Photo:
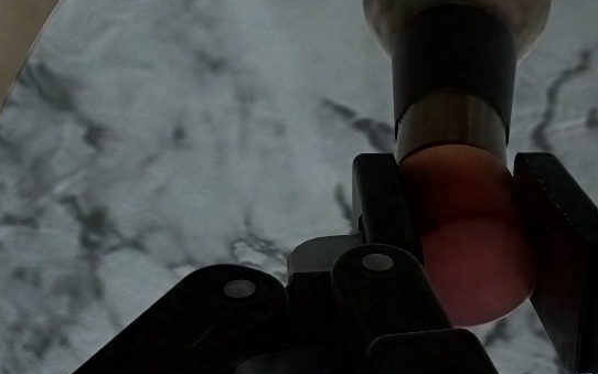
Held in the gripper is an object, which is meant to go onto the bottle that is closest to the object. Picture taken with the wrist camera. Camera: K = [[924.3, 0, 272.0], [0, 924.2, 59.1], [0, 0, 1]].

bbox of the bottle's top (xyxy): [392, 140, 507, 231]
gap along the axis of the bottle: 4.3 mm
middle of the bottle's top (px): (449, 187)
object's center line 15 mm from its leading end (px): (461, 255)
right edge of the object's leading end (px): (516, 198)
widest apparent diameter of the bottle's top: 116 px
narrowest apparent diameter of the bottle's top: 90 px
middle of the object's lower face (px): (447, 201)
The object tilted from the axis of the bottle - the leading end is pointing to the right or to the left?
left
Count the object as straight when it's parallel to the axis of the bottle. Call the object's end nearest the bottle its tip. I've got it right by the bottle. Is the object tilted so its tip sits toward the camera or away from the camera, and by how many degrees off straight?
Tip away from the camera, 2.1°
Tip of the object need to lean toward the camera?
Yes
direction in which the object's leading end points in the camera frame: [0.01, -0.47, 0.88]
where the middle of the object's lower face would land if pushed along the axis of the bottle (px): (447, 186)
